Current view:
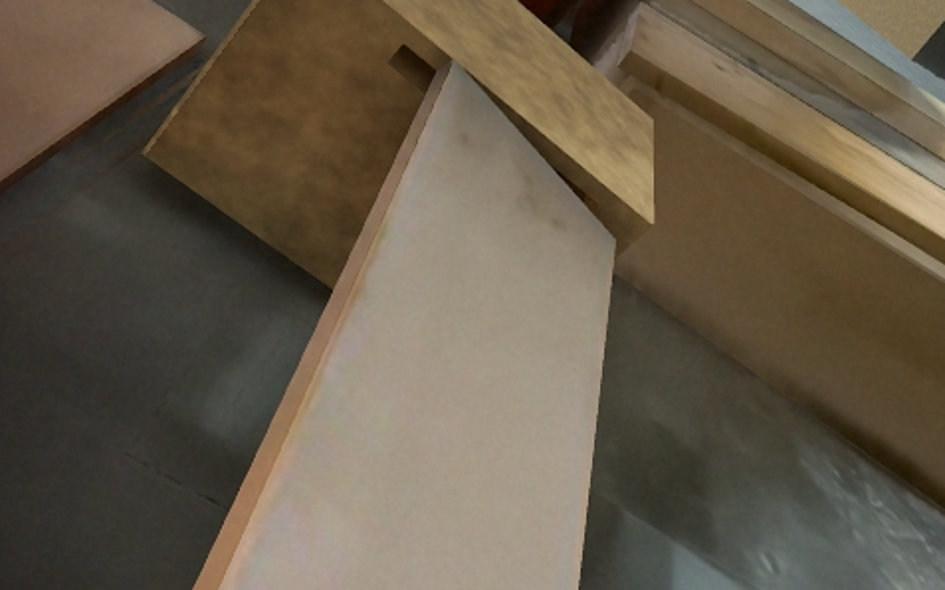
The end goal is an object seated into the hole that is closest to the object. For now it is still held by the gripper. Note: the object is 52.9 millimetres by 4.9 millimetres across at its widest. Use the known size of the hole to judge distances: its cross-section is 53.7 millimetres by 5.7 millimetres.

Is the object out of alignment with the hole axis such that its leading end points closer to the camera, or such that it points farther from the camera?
closer
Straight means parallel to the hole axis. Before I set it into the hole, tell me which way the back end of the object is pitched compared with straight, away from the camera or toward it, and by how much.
Away from the camera by 3°
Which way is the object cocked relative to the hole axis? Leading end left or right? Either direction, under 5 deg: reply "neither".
neither
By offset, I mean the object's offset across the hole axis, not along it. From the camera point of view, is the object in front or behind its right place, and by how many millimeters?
Behind, 1.6 mm
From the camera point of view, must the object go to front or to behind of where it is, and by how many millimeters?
To front, 1.6 mm
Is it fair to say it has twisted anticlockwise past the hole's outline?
No
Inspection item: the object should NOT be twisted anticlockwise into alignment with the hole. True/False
False
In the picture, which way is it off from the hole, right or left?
right
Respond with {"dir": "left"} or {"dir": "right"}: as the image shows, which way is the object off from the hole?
{"dir": "right"}
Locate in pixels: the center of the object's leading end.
[530, 158]
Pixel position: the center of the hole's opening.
[496, 136]
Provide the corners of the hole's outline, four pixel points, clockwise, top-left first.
[403, 43], [600, 205], [582, 221], [386, 62]
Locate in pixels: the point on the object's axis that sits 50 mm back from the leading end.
[494, 305]
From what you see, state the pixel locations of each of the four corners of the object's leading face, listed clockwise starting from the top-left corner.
[436, 71], [454, 57], [616, 237], [599, 248]
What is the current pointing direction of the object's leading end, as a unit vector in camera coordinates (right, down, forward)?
[0.10, -0.56, 0.82]
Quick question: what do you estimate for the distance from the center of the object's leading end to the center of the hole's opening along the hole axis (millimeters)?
2.5 mm
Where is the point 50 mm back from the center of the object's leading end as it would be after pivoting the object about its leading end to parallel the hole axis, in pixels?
[499, 292]
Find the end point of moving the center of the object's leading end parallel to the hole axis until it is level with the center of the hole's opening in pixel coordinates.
[531, 153]
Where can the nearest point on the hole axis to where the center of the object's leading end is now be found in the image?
[495, 141]
